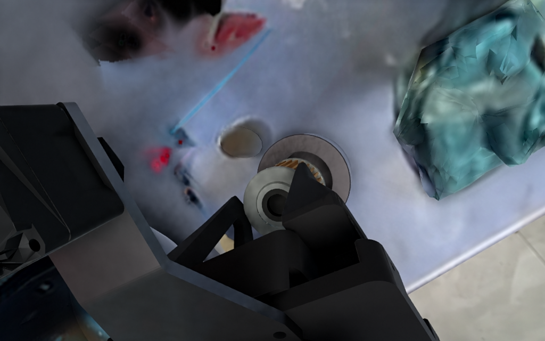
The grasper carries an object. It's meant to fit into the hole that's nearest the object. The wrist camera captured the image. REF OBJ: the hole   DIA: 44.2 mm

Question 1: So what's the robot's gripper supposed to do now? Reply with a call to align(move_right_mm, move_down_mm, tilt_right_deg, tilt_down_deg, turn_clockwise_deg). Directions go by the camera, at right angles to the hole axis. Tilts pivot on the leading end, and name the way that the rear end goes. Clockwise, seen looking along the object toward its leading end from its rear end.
align(3.4, -3.5, -1, -1, 0)

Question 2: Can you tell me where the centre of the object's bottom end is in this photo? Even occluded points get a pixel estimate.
[295, 188]

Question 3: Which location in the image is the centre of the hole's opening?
[301, 182]

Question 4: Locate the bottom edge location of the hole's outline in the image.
[301, 212]

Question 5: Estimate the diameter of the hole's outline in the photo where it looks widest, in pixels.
62 px

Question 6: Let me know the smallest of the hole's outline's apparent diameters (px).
59 px

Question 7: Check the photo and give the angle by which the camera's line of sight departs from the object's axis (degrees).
16°

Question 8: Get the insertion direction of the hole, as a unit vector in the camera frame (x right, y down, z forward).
[0.28, -0.12, 0.95]

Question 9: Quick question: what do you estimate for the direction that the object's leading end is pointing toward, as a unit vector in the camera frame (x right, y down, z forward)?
[0.26, -0.14, 0.95]

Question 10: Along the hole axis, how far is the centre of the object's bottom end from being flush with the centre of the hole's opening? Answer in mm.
Hard to tell when looking along the axis: roughly 3 to 27 mm. A side view would settle it.

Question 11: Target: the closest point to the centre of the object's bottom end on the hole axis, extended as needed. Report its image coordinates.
[300, 183]

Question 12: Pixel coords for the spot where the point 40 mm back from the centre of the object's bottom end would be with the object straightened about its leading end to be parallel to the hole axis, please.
[281, 199]

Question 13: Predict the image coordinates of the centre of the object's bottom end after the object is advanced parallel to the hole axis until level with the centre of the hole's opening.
[296, 186]
